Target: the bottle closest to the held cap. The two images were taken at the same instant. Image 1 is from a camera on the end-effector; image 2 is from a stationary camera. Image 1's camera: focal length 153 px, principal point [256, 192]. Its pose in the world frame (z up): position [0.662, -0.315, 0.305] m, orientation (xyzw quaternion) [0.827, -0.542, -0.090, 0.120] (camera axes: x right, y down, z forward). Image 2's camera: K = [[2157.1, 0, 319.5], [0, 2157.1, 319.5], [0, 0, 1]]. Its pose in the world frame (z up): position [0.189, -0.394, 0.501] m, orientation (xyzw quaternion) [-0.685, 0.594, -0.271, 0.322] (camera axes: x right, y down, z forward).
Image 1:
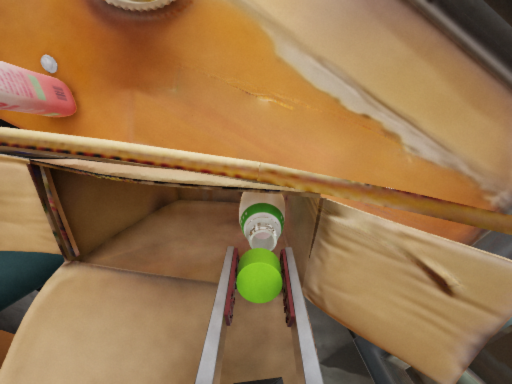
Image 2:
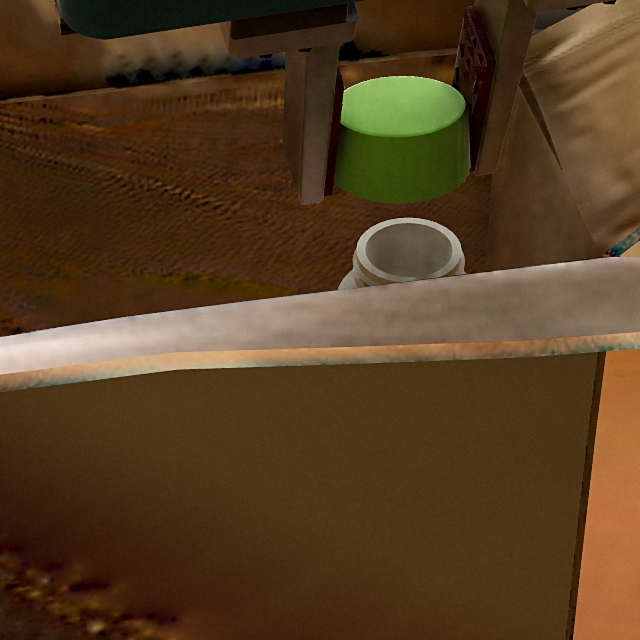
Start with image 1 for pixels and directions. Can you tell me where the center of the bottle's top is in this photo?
[262, 242]
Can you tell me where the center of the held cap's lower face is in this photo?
[259, 267]
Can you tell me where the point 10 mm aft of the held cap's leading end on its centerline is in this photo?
[259, 276]
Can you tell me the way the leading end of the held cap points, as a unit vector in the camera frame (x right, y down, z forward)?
[0.02, -0.17, 0.99]
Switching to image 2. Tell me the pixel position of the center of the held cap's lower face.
[400, 169]
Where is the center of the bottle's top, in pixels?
[409, 249]
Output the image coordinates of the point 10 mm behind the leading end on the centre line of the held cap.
[399, 129]
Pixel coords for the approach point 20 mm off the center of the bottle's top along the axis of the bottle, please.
[410, 181]
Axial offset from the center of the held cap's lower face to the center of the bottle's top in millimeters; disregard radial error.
26.4 mm
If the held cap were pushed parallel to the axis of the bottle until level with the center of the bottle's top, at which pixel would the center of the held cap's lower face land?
[399, 260]
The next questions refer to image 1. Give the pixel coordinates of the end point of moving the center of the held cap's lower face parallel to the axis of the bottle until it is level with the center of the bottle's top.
[259, 245]
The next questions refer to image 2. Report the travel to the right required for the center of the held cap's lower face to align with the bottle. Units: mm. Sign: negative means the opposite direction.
2.2
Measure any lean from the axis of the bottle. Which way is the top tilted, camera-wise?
Away from the camera.
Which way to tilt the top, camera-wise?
Toward the camera.
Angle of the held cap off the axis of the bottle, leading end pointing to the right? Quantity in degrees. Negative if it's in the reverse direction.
2.3
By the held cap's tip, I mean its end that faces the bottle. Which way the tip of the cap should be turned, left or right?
It should be turned to the left.
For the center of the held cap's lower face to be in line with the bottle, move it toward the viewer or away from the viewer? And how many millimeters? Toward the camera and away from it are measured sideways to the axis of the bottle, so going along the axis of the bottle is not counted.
4.1 mm away
